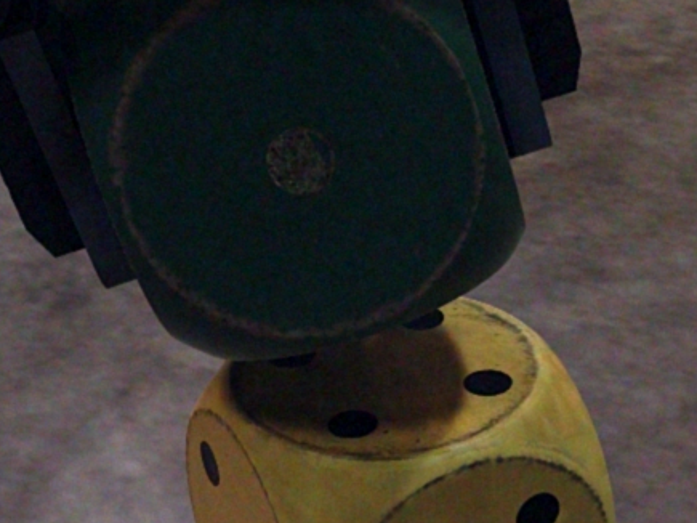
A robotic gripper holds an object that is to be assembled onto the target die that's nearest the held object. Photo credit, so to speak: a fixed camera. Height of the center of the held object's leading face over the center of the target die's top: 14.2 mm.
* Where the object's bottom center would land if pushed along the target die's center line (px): (363, 377)
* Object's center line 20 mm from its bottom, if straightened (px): (348, 158)
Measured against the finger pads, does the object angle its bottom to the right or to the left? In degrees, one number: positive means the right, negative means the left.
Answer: 0
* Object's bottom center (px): (357, 290)
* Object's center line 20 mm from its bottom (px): (310, 153)
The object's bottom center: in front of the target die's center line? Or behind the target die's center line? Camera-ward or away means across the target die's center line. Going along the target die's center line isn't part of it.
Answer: In front
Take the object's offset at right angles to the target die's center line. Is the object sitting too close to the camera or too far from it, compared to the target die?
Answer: Too close
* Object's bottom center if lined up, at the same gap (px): (383, 281)
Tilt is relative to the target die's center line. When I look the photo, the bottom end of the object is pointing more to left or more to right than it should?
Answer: right
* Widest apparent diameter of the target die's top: 335 px
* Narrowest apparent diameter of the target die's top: 175 px
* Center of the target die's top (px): (388, 368)
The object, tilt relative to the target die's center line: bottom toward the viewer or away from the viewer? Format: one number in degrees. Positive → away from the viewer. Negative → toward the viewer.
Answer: -13
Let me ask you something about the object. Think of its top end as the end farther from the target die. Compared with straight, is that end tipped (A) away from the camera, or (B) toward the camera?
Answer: A
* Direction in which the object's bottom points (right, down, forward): [0.29, 0.88, 0.37]
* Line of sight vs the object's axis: 74 degrees
